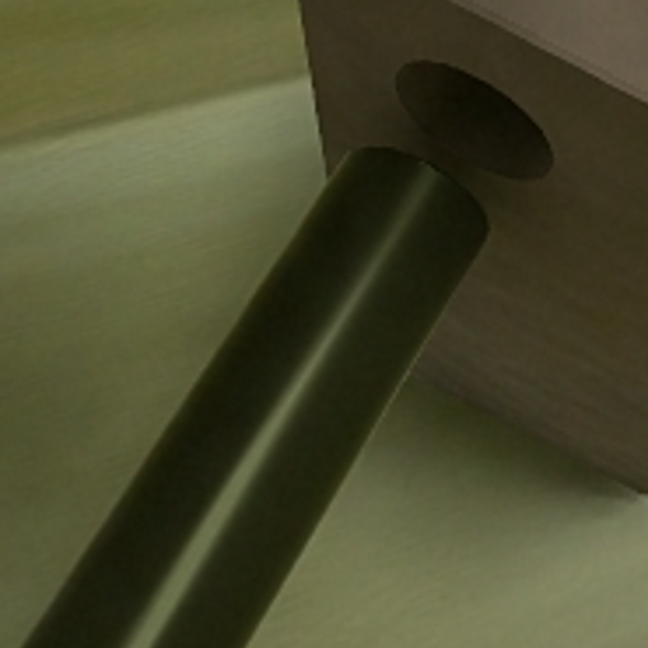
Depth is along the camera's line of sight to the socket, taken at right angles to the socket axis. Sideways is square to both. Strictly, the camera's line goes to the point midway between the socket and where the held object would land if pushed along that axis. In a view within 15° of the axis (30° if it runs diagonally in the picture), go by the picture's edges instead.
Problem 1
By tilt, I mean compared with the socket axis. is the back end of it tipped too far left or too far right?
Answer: right

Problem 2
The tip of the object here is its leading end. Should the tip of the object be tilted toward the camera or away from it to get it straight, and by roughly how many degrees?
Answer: Toward the camera, 5°

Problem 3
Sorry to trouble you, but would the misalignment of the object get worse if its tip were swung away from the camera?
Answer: Yes

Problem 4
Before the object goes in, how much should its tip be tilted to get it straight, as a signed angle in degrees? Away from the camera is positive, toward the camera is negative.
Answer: -5°

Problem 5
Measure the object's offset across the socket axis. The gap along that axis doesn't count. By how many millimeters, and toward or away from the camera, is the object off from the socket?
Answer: 10 mm away from the camera.

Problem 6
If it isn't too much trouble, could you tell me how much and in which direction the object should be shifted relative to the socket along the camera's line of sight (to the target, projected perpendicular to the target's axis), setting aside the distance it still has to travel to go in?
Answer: 10 mm toward the camera
